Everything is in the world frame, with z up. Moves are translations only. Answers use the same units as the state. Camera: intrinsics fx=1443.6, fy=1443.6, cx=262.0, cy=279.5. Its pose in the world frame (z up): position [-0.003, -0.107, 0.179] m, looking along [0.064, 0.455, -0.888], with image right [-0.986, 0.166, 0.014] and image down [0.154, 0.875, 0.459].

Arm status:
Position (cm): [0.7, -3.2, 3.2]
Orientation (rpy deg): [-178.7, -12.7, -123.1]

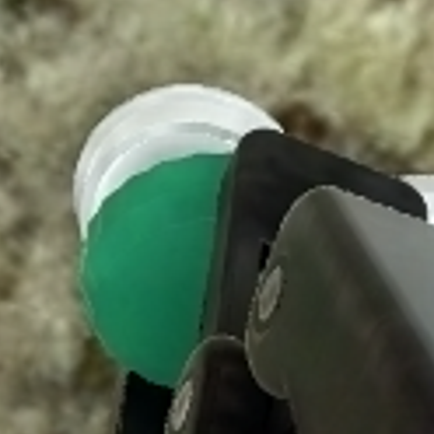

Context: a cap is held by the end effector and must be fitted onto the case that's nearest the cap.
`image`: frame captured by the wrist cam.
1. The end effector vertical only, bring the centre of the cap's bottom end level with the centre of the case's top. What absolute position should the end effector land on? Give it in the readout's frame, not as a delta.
[0.7, -3.2, 1.6]
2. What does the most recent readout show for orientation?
[-178.7, -12.7, -123.1]
